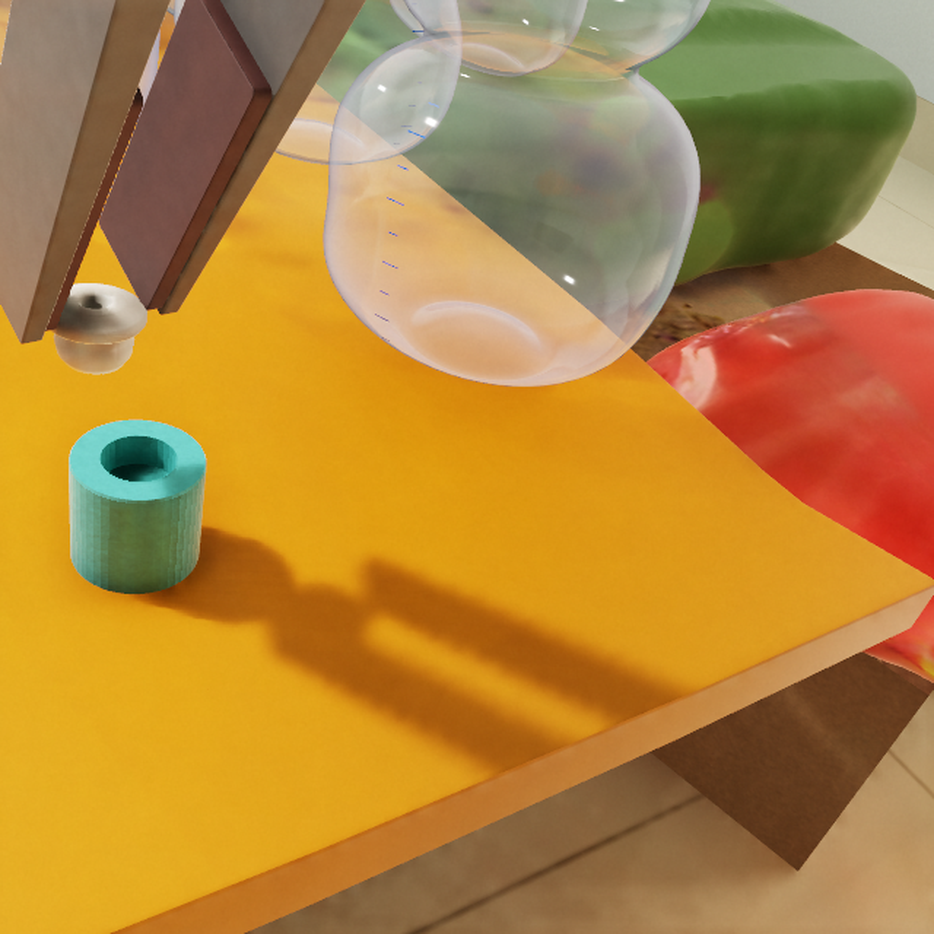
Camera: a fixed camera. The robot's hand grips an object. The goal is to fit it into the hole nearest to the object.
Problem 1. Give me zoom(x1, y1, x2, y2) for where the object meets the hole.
zoom(0, 250, 280, 530)
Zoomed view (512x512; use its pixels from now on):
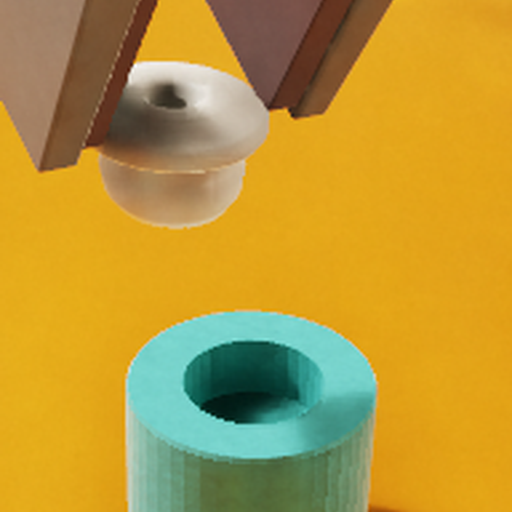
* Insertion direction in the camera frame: [-0.22, 0.78, 0.59]

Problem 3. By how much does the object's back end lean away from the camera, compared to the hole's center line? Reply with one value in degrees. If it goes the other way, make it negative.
0.9
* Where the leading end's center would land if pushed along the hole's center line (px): (172, 375)

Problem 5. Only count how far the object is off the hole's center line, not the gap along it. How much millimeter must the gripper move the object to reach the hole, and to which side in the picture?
8 mm to the right

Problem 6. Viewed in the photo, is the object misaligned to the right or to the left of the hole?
Left
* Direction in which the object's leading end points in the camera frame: [-0.21, 0.79, 0.58]
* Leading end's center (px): (172, 199)
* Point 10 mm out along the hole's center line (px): (256, 303)
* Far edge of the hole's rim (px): (254, 340)
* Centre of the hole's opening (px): (254, 381)
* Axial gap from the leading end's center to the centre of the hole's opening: 22 mm
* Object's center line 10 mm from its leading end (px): (172, 108)
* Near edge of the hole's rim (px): (254, 424)
